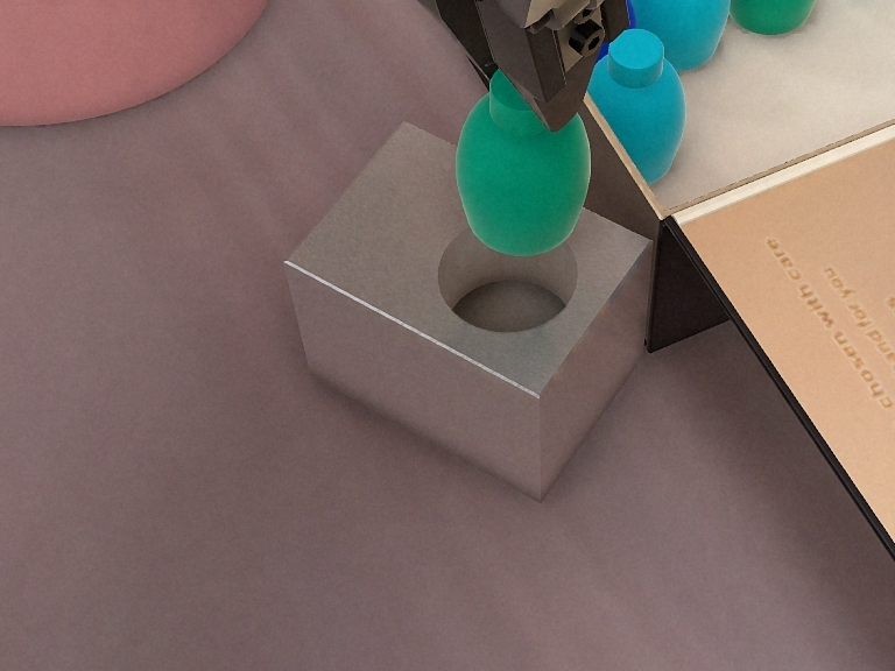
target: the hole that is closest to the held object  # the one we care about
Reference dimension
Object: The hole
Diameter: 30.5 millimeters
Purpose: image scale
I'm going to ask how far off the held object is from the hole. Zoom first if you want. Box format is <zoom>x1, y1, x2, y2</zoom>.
<zoom>360, 60, 760, 460</zoom>
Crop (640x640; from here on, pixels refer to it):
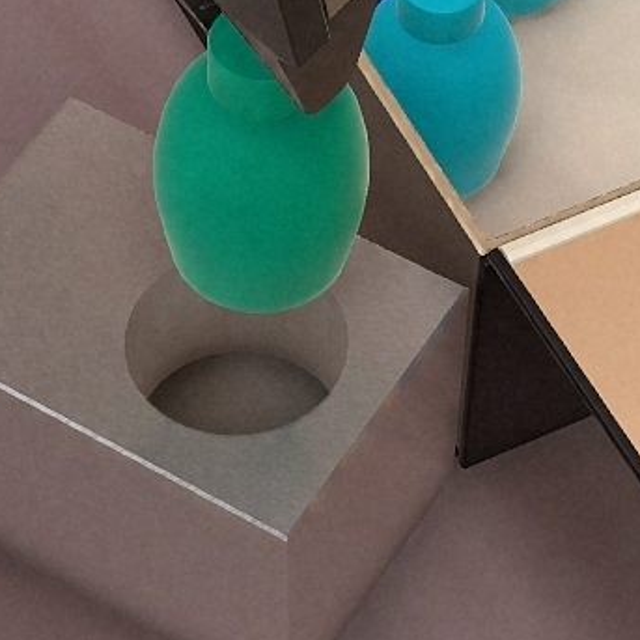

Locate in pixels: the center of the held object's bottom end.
[259, 245]

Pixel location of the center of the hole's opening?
[236, 341]

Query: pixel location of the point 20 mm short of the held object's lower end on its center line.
[261, 149]

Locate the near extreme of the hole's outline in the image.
[238, 435]

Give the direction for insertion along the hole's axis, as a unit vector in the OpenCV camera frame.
[0.05, 0.54, 0.84]

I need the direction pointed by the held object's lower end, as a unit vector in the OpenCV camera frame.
[0.03, 0.53, 0.85]

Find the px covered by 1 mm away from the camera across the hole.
6.0

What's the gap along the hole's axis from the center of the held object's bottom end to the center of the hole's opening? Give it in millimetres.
19 mm

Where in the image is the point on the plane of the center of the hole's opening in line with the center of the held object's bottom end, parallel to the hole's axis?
[262, 327]

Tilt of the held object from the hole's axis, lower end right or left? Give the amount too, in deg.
1 deg left

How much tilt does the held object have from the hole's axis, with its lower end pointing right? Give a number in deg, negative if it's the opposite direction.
-1

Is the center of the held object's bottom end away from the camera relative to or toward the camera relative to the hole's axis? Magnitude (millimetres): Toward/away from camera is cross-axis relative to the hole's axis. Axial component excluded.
2 mm away

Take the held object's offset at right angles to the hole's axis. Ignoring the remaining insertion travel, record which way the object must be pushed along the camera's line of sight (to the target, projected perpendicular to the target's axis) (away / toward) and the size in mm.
Toward, 2 mm

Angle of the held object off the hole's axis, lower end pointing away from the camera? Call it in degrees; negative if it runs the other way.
0
